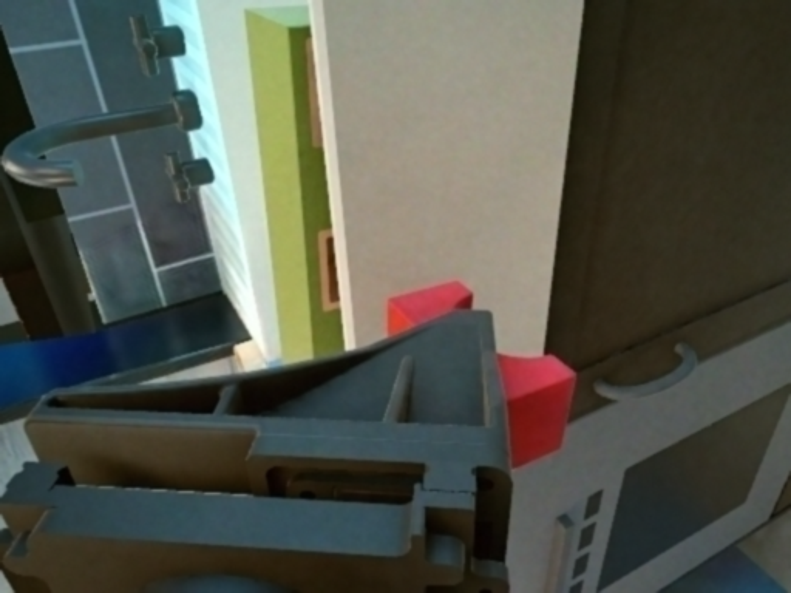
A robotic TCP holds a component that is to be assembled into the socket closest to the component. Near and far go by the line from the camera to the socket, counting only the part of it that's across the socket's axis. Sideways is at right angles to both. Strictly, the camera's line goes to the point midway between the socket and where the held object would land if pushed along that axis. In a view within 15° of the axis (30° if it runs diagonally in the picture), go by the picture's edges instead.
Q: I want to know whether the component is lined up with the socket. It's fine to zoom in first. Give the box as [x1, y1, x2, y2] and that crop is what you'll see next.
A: [270, 110, 670, 510]
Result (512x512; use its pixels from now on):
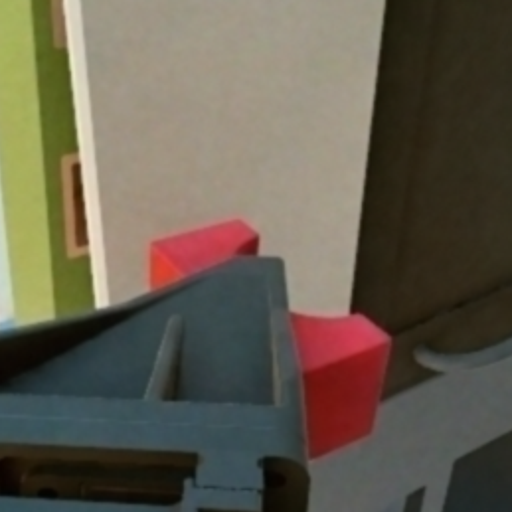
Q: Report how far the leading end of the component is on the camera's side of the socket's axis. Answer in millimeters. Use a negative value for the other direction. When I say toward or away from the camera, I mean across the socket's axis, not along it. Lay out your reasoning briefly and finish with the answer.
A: Leading end at (193, 273), socket at (116, 197)
Gap along the axis ≈ 53.9 mm
Pushed straight in, it lands at (110, 191)
Its miss has a component of 8.8 px toward the camera
Scale that way ≈ 2.46 px/mm
Offset = 8.8 / 2.46 = 3.6 mm
Answer: +3.6
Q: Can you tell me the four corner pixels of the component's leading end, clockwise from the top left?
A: (147, 240), (239, 216), (233, 302), (147, 329)
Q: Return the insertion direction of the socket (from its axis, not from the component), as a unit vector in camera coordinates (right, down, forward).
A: [-0.47, -0.47, 0.75]
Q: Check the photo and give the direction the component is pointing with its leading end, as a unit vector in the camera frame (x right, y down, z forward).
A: [-0.47, -0.46, 0.75]
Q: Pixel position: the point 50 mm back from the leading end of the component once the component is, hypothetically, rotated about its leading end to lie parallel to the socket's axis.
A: (302, 382)
